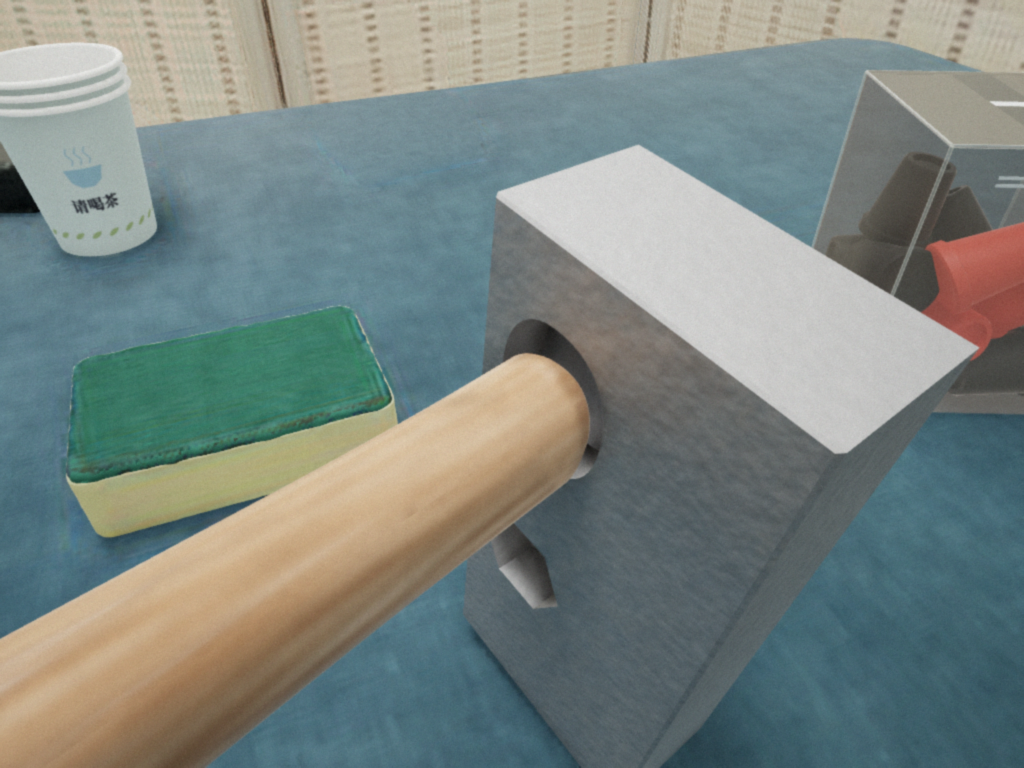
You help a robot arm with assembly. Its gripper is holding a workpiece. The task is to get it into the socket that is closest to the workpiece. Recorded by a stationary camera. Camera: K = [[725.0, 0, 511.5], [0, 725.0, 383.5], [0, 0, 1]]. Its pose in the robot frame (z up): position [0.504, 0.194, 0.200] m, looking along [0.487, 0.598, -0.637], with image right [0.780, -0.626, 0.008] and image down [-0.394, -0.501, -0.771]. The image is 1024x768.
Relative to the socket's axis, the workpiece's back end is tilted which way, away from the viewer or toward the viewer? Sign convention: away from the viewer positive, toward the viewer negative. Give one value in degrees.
-16
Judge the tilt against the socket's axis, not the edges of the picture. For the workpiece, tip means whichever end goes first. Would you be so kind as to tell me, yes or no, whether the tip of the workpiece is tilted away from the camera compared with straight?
Yes
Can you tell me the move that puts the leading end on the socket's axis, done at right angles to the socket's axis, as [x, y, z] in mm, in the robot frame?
[0.0, 2.7, 0.1]
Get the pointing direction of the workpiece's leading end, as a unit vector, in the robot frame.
[0.96, 0.22, -0.18]
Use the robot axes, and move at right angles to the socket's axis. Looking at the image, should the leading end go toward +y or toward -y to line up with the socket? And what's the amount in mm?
+y, 3 mm
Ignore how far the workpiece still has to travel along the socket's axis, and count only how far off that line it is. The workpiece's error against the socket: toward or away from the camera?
Toward
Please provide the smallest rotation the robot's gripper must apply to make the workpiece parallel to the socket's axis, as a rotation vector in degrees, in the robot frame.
[0, -11, -13]
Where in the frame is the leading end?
(540, 420)
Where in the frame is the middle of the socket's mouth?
(548, 402)
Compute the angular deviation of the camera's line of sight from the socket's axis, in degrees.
59°
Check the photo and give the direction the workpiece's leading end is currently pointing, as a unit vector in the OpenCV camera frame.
[0.61, -0.35, 0.71]
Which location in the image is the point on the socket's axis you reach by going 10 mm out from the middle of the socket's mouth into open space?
(505, 425)
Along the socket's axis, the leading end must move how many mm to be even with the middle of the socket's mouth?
4 mm
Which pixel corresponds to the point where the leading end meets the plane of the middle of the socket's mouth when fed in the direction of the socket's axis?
(558, 410)
